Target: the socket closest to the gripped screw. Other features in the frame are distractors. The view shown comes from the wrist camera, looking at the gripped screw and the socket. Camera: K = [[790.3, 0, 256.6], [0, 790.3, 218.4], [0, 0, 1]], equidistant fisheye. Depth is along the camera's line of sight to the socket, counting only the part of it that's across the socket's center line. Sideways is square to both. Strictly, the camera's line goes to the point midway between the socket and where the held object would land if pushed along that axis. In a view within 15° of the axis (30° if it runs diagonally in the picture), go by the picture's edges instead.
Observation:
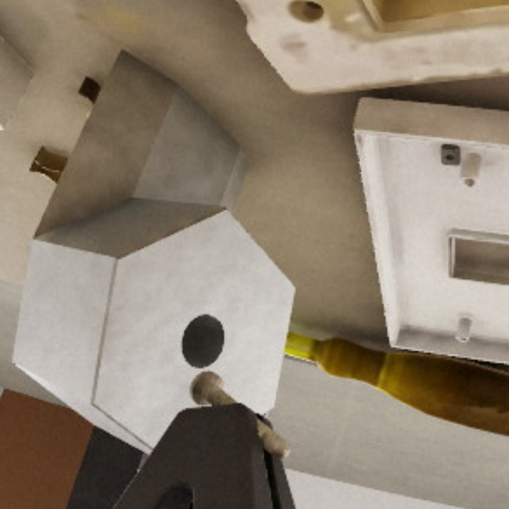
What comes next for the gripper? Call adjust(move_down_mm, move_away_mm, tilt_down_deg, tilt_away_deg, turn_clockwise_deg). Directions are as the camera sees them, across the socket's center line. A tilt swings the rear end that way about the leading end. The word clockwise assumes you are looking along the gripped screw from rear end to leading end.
adjust(-7.6, 7.2, -13, 1, 0)
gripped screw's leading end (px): (202, 384)
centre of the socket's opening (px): (203, 341)
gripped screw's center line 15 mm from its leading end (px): (250, 425)
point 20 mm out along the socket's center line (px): (274, 363)
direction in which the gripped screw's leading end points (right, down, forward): [-0.57, -0.28, 0.77]
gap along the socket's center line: 11.9 mm
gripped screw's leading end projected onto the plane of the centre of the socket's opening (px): (162, 369)
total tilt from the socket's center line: 13.0°
